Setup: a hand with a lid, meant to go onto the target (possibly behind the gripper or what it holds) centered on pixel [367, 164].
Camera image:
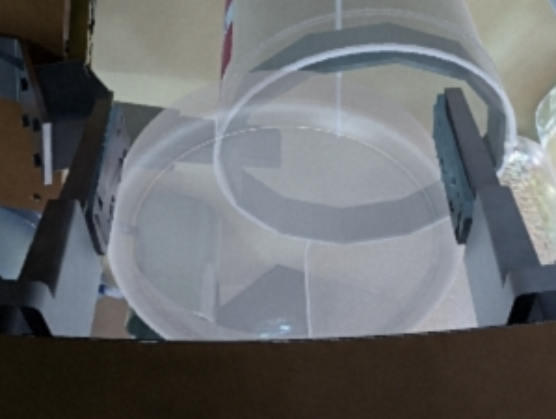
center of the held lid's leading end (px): [284, 221]
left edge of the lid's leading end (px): [120, 232]
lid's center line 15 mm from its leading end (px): [285, 255]
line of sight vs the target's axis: 52 degrees
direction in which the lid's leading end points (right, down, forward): [-0.03, -0.39, 0.92]
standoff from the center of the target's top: 20.8 mm
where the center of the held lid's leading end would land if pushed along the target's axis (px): [281, 165]
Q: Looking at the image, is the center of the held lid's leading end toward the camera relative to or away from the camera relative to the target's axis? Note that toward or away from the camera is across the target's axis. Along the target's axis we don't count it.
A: toward
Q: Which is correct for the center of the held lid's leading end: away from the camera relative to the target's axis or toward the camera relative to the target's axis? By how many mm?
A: toward, 4.1 mm
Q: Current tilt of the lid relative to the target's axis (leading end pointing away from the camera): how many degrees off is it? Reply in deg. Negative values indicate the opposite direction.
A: 17
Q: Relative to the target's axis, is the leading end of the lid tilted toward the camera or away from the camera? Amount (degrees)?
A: away, 17 degrees
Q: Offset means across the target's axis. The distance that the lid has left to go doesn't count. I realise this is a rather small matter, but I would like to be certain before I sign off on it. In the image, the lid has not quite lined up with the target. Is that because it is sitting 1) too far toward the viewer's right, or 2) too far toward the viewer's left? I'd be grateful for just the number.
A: 2
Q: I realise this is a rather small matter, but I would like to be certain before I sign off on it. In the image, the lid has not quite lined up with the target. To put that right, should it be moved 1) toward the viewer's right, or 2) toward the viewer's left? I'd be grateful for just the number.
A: 1
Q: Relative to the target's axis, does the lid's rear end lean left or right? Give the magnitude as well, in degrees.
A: 0 degrees
